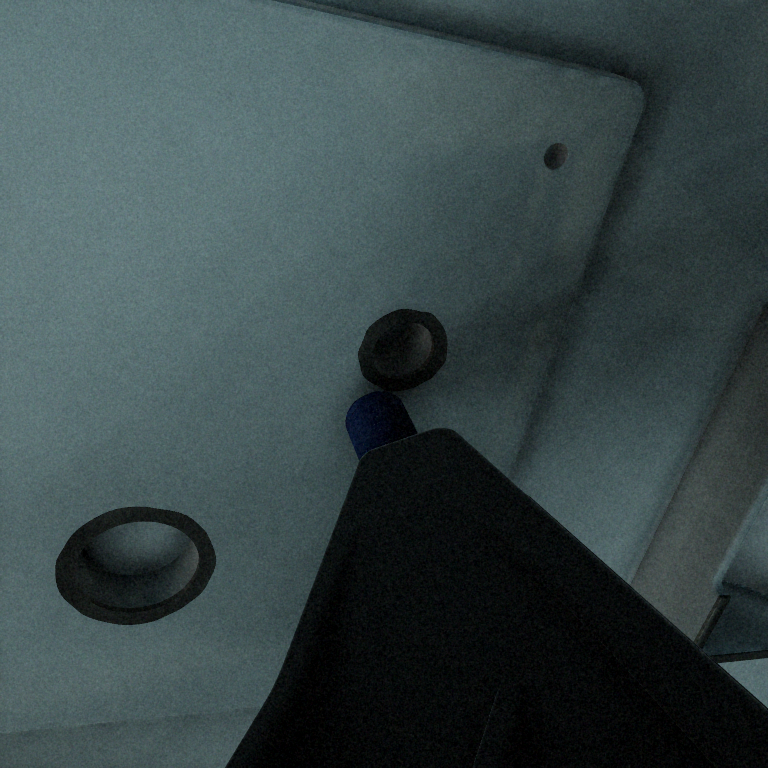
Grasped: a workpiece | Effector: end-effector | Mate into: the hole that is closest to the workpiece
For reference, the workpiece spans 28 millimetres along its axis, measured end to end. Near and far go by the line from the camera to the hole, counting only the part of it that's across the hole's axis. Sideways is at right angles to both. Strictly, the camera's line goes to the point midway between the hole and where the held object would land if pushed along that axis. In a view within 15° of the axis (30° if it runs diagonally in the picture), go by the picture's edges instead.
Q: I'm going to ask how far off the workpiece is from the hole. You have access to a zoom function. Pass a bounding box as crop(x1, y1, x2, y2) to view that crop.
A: crop(290, 290, 550, 550)
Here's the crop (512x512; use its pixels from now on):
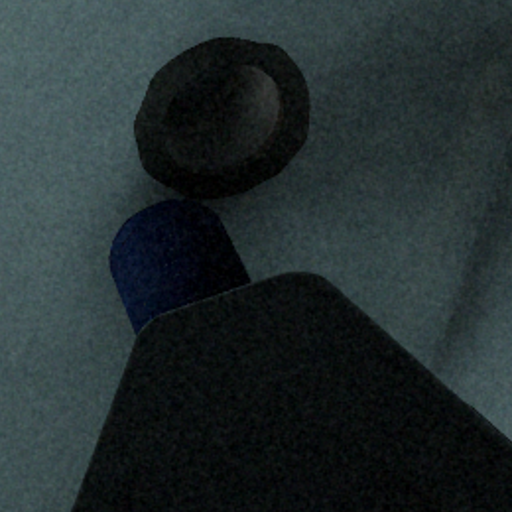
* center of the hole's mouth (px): [223, 121]
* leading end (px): [165, 246]
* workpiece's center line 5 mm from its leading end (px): [184, 288]
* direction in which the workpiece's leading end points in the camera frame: [-0.25, -0.52, 0.82]
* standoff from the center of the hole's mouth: 5.1 mm
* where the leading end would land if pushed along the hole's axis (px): [144, 207]
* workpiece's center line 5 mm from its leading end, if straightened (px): [187, 287]
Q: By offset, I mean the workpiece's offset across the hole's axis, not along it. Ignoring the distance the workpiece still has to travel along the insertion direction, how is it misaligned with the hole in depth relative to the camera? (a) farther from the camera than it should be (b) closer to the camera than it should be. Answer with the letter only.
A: a
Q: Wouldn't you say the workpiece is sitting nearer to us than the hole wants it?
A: No
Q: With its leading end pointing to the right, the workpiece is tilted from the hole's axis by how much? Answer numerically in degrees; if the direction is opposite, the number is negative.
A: 3
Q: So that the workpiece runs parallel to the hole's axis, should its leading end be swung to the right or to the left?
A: left
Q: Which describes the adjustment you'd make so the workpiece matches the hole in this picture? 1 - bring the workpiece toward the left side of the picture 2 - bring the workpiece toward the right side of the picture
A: 2
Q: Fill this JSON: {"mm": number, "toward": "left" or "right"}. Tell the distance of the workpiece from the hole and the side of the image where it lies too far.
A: {"mm": 7.9, "toward": "left"}
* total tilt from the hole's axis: 3°
